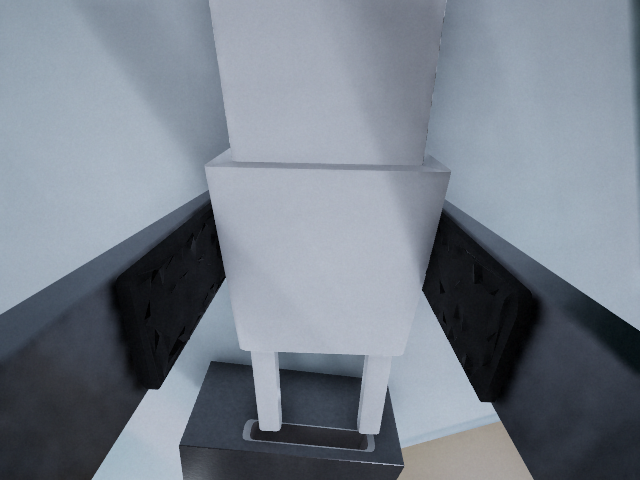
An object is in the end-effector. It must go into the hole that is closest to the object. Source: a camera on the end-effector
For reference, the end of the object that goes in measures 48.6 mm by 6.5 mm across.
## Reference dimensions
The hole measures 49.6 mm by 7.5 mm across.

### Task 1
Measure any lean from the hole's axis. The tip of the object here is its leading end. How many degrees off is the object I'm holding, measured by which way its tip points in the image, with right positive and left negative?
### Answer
9°
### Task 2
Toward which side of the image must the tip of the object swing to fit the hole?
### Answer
Left
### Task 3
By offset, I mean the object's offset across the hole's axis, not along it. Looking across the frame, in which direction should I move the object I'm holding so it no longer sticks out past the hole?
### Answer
To the left.
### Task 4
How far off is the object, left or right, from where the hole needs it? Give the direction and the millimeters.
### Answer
2.6 mm right
